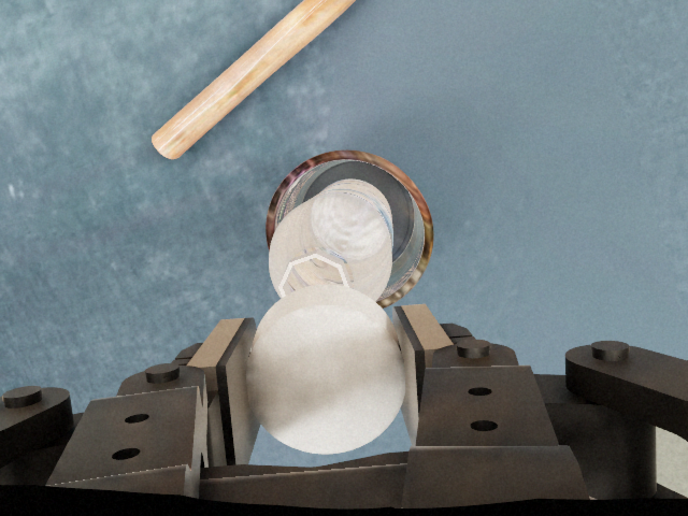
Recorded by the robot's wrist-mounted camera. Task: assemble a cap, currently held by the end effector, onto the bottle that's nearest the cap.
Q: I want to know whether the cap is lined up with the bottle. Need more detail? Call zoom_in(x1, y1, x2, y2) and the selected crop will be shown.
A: zoom_in(180, 190, 490, 500)
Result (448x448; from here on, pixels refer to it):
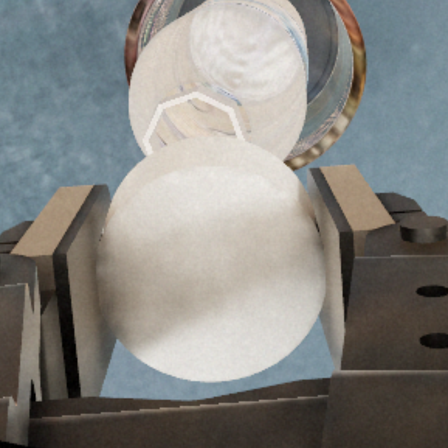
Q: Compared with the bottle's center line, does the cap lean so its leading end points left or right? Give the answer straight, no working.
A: Left
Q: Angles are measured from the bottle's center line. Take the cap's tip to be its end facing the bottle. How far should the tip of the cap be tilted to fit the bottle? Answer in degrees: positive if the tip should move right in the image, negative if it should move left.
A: +5°
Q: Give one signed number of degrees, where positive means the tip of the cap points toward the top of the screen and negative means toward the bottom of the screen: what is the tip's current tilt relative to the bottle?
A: 5
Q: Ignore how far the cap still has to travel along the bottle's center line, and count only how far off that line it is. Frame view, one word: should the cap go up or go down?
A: down
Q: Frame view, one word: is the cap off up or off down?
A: up
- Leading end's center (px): (211, 238)
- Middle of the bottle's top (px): (194, 143)
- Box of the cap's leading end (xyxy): [105, 136, 317, 334]
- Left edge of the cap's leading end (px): (105, 239)
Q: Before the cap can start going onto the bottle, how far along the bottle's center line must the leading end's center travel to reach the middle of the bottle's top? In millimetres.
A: Can't tell exactly from nearly end-on: about 91 to 115 mm. A side view would help.
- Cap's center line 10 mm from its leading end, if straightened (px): (204, 260)
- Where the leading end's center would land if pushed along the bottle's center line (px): (249, 119)
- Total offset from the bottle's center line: 14 mm
